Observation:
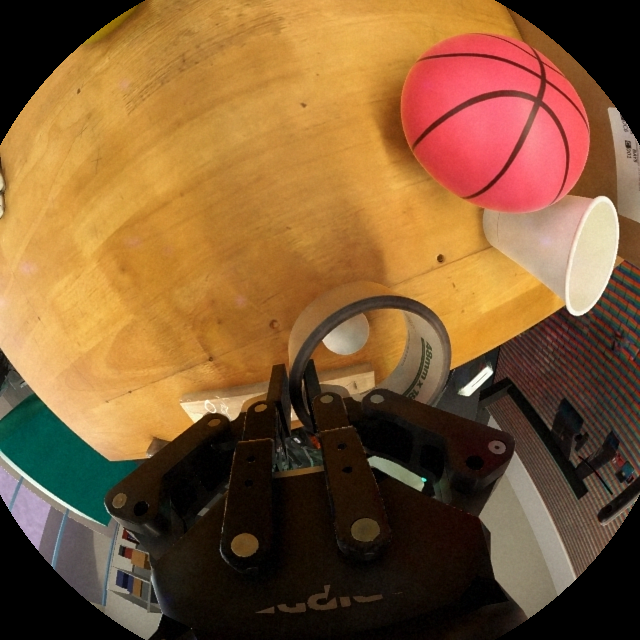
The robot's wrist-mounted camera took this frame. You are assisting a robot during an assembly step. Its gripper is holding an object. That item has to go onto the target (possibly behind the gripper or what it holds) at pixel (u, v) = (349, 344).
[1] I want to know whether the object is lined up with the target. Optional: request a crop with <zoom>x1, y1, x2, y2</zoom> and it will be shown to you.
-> <zoom>230, 250, 450, 470</zoom>
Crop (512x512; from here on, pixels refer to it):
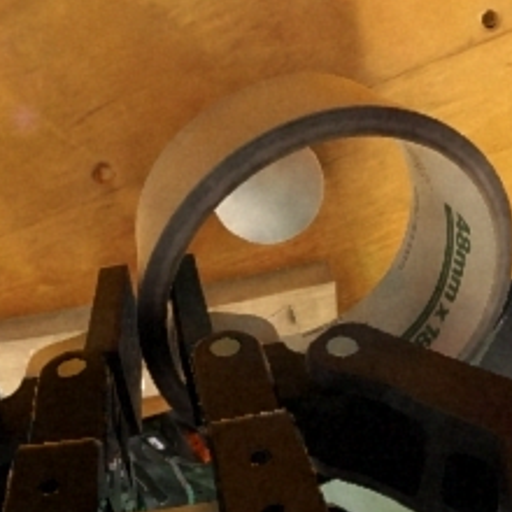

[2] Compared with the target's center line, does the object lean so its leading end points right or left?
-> Left

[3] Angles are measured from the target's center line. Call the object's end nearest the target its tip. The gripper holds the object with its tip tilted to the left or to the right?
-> The tip is tilted to the left.

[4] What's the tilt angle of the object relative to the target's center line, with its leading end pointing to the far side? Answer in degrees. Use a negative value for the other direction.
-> 13

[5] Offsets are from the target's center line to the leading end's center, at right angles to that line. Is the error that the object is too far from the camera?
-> No
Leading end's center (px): (293, 226)
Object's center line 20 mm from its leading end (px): (313, 256)
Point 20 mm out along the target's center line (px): (291, 259)
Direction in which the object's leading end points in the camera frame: [-0.14, -0.29, 0.95]
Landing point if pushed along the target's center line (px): (283, 200)
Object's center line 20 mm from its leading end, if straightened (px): (309, 271)
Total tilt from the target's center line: 14°
